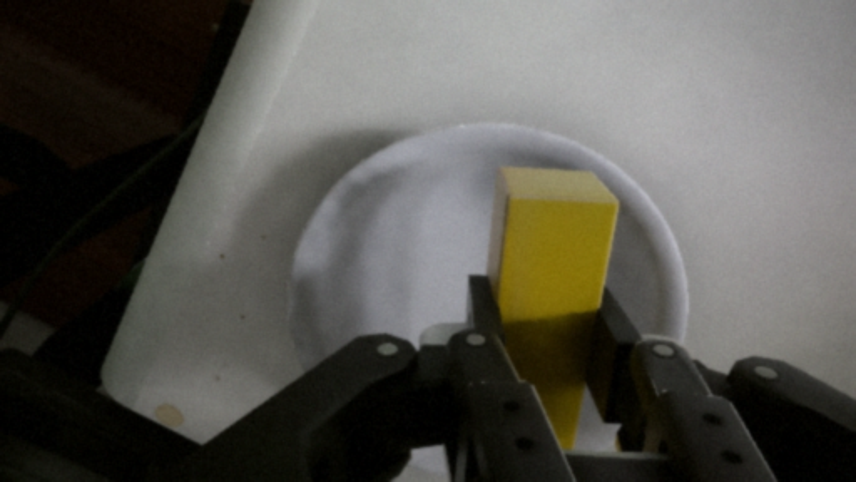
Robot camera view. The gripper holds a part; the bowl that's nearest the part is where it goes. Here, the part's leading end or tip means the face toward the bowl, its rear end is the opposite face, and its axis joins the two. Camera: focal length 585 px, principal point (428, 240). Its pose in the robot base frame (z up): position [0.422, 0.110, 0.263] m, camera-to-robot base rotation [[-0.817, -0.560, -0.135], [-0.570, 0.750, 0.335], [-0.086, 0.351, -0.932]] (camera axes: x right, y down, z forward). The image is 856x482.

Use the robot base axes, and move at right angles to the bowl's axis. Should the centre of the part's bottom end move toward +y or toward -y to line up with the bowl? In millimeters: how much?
23.3 mm +y
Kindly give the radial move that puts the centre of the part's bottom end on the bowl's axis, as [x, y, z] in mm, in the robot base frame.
[-0.5, 23.3, 0.0]
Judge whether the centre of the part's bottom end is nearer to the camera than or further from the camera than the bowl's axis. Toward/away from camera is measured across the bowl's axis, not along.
Nearer
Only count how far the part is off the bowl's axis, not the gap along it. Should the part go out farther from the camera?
Yes
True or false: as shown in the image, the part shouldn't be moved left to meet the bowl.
False
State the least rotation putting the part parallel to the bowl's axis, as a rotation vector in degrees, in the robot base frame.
[-2, 4, 0]
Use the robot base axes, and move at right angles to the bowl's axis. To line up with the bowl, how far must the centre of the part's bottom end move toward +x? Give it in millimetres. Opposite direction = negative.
-0.5
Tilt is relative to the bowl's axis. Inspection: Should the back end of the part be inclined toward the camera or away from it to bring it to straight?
The back end should be inclined 2° toward the camera.
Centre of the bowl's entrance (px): (482, 323)
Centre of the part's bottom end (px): (527, 299)
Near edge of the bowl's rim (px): (466, 137)
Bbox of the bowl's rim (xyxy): [302, 138, 674, 471]
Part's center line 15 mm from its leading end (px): (535, 325)
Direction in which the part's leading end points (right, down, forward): [0.01, -0.37, 0.93]
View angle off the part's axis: 29°
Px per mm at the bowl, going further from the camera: 2.6
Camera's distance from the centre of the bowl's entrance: 20.5 cm
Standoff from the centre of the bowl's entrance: 19.9 mm
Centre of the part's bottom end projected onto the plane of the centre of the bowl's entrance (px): (522, 273)
